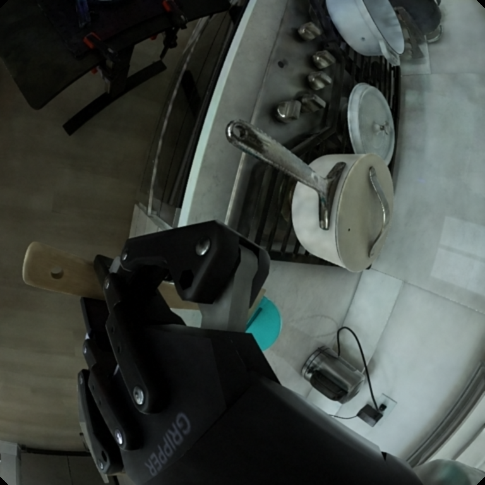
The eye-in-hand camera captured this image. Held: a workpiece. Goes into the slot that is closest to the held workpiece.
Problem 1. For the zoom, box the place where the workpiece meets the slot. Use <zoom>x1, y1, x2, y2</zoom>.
<zoom>140, 220, 320, 400</zoom>
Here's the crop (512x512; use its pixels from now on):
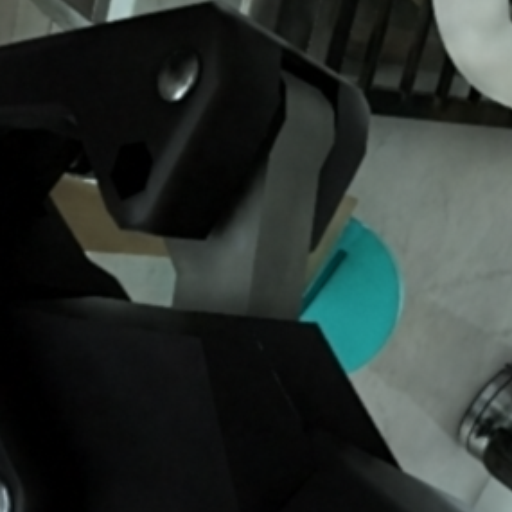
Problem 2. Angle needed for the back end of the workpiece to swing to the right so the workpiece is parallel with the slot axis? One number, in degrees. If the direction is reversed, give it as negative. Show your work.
Leading end at (331, 247)
50 mm back along its center line: (287, 242)
If it were straight, that would be at (313, 244)
The difference has a component of 27.4 px to the left
At about 2.16 px/mm, that's 27.4 / 2.16 = 12.7 mm
Its back end leans asin(12.7 / 50) = 15° that way, so its leading end points to the right
Answer: 15
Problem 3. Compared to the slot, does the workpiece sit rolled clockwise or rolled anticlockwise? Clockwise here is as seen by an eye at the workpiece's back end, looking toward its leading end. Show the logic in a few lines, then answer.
Across its leading end, its midline runs from (305, 289) to (356, 203)
Matched to the slot, that would run from (303, 287) to (359, 204)
So it's rolled about 4° anticlockwise
Answer: Anticlockwise
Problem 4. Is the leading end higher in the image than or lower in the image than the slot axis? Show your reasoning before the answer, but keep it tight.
Leading end at (331, 247), slot at (310, 295)
Gap along the axis ≈ 12.9 mm
Pushed straight in, it lands at (334, 247)
Its miss has a component of 47.9 px toward the top of the picture
Scale that way ≈ 1.81 px/mm
Offset = 47.9 / 1.81 = 26.5 mm
Answer: Higher
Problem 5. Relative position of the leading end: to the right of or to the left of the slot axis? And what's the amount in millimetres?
Right, 13.5 mm
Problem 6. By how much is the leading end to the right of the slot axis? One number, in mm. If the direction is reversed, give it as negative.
13.5
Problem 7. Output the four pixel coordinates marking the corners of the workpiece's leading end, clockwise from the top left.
(354, 201), (358, 204), (308, 291), (303, 288)
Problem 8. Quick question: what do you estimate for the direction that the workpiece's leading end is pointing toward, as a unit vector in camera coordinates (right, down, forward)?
[0.46, 0.28, 0.84]
